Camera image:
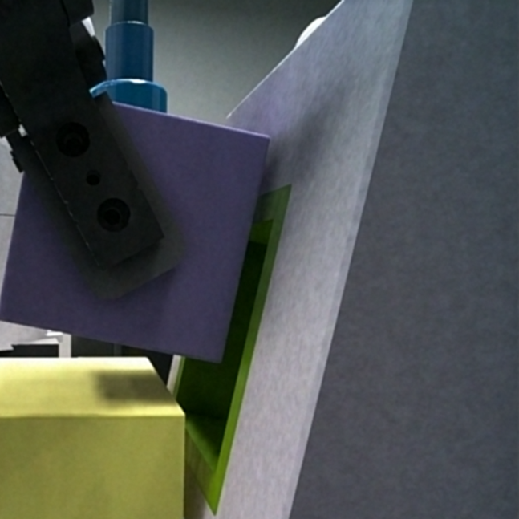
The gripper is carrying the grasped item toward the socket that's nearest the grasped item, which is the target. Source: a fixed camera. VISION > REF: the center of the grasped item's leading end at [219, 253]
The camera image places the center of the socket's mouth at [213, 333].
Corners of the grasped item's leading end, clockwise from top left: [217, 172], [271, 135], [221, 364], [182, 334]
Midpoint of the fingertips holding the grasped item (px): [124, 260]
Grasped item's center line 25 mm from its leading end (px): [125, 233]
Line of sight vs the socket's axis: 76°
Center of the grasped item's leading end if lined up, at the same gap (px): [204, 331]
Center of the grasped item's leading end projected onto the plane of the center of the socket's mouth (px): [228, 255]
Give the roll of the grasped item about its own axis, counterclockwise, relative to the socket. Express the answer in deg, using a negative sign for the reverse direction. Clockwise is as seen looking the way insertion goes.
0
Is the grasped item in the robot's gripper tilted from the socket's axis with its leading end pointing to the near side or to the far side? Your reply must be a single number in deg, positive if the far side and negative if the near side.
0
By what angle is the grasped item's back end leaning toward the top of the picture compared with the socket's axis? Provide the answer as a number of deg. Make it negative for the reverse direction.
-1
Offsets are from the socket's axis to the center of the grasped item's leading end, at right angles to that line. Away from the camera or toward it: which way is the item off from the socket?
away
